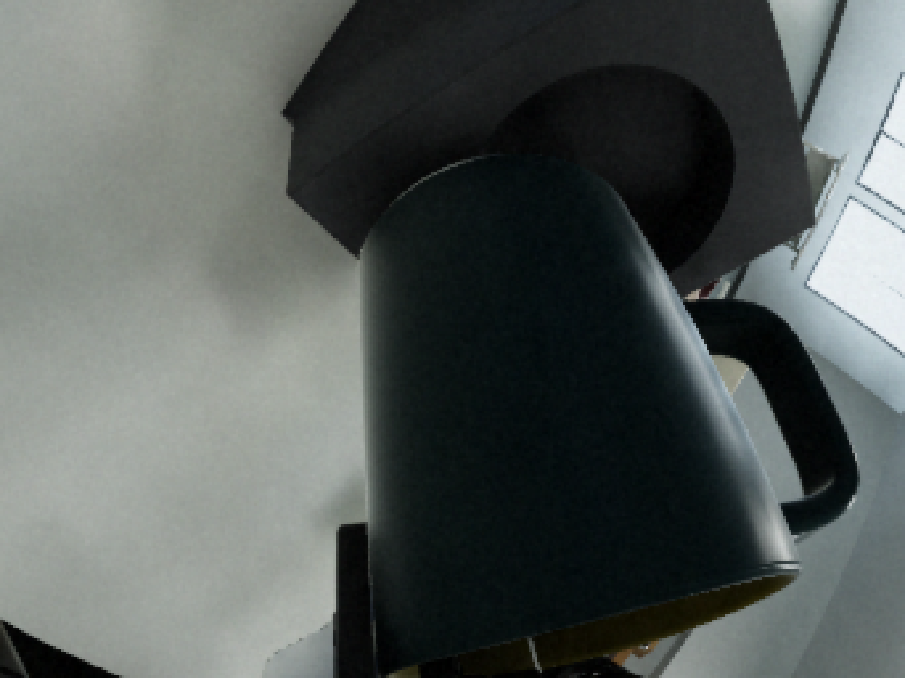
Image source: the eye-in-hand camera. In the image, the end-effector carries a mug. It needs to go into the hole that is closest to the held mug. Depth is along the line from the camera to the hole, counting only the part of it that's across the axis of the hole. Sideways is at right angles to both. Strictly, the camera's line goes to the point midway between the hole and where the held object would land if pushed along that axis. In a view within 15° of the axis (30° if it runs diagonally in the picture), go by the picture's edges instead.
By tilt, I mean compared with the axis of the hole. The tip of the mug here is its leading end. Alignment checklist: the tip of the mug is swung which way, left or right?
right

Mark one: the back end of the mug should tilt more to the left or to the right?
right
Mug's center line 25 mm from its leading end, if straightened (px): (516, 322)
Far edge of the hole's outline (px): (639, 291)
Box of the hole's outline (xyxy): [464, 64, 734, 305]

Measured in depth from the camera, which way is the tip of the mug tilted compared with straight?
Toward the camera

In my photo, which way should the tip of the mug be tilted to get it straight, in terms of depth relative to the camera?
Away from the camera
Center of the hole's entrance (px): (608, 200)
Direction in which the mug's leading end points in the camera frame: [-0.11, -0.82, 0.57]
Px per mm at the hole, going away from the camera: 2.8
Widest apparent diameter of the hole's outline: 285 px
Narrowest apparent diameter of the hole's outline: 224 px
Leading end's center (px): (494, 256)
